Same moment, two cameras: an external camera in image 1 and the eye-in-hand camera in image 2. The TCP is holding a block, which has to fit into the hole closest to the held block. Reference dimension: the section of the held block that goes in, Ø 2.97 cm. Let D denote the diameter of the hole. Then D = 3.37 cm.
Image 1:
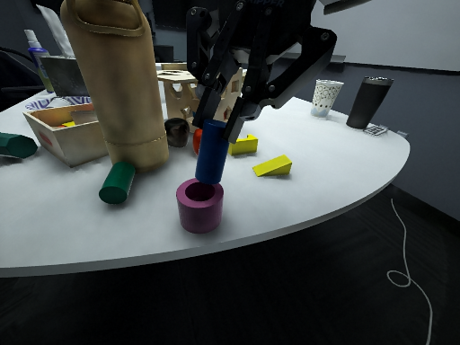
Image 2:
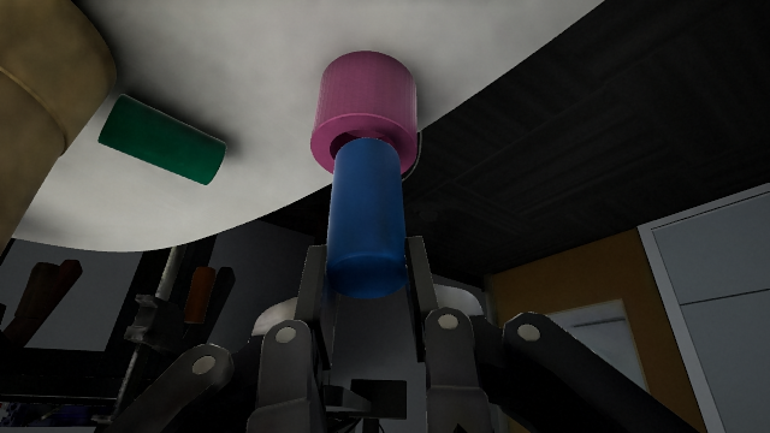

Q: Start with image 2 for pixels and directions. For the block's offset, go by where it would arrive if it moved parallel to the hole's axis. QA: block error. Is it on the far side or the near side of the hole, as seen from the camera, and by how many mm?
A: Near side, 10 mm
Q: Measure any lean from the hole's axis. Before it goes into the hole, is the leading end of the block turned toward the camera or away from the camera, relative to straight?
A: away
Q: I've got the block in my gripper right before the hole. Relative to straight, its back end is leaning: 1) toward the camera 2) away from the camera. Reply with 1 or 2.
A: 1
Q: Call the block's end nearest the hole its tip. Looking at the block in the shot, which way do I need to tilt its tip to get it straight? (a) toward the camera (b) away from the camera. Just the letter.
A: a
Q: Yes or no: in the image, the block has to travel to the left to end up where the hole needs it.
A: Yes
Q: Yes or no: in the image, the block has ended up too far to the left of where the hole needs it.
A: No
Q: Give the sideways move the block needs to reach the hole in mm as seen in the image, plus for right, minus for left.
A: -2 mm
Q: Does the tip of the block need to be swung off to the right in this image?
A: Yes.
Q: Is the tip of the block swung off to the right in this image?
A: No.
